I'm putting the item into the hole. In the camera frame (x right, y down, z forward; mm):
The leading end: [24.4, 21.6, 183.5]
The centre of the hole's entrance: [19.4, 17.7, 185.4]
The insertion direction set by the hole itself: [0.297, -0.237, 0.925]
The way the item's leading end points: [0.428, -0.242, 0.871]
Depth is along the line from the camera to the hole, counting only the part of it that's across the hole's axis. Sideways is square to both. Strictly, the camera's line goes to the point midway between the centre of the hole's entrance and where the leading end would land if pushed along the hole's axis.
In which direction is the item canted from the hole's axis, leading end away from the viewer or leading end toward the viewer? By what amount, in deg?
toward, 4.4°
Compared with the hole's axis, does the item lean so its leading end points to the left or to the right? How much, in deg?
right, 6.8°
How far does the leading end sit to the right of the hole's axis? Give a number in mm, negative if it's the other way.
6
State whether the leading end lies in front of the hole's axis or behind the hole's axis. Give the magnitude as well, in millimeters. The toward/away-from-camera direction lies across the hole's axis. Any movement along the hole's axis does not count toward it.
behind, 1 mm
